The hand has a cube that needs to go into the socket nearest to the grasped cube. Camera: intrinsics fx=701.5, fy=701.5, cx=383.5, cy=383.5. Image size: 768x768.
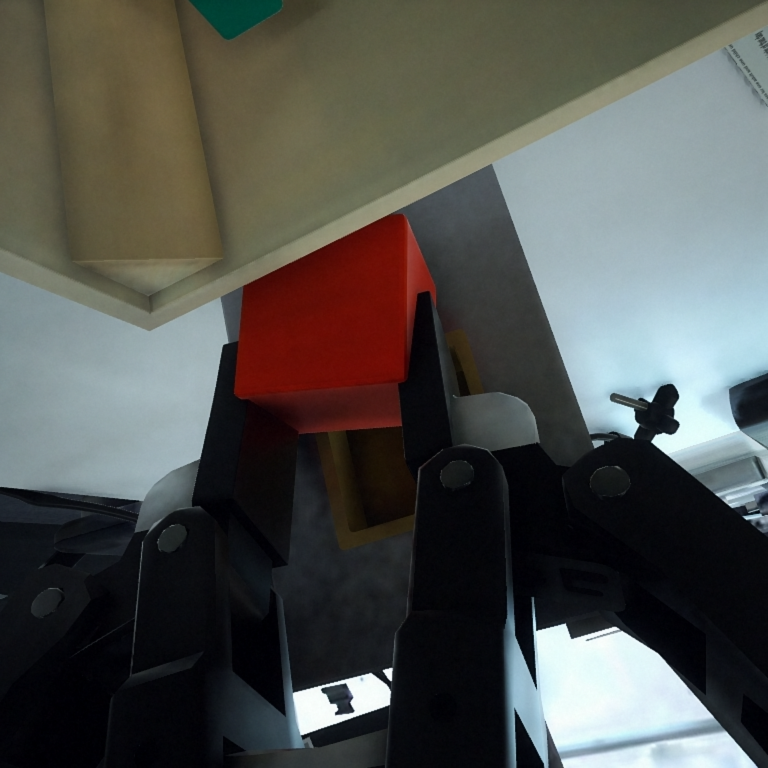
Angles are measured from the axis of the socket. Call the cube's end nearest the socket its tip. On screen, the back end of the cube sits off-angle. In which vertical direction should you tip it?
Down
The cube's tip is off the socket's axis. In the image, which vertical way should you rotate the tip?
Up
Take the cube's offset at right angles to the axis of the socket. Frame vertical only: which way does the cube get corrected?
Toward the bottom
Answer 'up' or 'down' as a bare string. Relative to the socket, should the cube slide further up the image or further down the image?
down
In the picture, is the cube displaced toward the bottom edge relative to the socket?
No
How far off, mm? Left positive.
7 mm
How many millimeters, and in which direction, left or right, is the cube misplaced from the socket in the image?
7 mm, left
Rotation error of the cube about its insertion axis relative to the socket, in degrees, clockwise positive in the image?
+14.2
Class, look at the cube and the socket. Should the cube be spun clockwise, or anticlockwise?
anticlockwise
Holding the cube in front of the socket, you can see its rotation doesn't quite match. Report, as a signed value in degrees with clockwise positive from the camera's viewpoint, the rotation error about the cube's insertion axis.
+14.2 degrees
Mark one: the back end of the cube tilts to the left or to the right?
left
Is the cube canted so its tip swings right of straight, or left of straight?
Right
